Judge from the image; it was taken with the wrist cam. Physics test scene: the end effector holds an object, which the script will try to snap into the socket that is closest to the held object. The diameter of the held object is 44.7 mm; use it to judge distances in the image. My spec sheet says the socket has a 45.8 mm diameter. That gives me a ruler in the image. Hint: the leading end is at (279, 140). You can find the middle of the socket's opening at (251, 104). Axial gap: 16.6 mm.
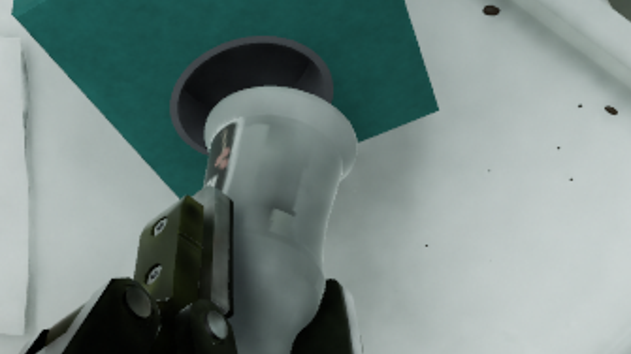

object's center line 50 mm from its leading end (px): (245, 287)
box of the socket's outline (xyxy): [177, 42, 325, 156]
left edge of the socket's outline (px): (179, 121)
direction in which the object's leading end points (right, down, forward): [0.26, -0.83, 0.49]
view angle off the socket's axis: 42.8°
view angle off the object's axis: 49.7°
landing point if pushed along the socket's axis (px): (271, 102)
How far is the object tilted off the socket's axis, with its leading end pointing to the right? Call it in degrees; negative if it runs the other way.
18.8
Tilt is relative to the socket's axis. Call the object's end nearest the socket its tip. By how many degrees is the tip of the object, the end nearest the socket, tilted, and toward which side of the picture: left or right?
18.8° to the right
